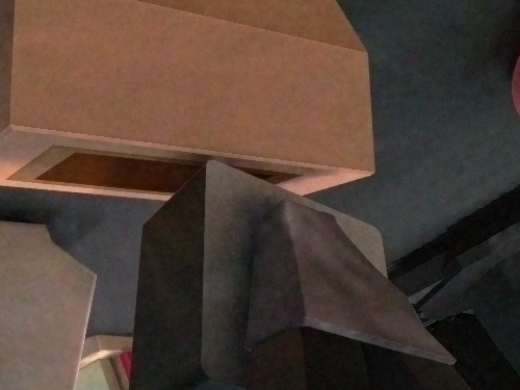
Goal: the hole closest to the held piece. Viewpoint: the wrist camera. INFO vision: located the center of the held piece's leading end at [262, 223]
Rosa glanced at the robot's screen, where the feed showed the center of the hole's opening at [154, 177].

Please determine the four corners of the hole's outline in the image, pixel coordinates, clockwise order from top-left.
[33, 179], [76, 151], [276, 175], [212, 197]
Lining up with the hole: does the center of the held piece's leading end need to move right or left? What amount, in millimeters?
Left, 19.4 mm
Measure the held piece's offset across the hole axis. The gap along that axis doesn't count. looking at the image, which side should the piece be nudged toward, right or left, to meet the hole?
left
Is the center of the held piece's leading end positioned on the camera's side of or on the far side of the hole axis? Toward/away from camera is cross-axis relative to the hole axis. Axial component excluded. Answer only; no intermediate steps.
Camera's side
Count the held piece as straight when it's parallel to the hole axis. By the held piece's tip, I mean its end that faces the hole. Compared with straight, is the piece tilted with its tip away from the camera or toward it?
It's tilted with its tip away from the camera.
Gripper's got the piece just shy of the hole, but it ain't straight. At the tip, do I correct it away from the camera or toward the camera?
Toward
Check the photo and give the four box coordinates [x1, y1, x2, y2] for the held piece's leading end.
[143, 156, 380, 278]
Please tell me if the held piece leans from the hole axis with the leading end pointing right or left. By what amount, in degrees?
Right, 2°
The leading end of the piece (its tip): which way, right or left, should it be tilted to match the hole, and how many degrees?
Left, 2°
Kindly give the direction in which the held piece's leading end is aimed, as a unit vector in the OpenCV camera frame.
[0.02, -0.80, 0.61]
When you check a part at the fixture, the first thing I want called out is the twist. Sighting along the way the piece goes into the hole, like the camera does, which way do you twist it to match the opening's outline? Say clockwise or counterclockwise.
counterclockwise
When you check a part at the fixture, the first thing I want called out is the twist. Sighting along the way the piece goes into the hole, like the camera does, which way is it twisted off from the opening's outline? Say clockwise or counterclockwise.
clockwise
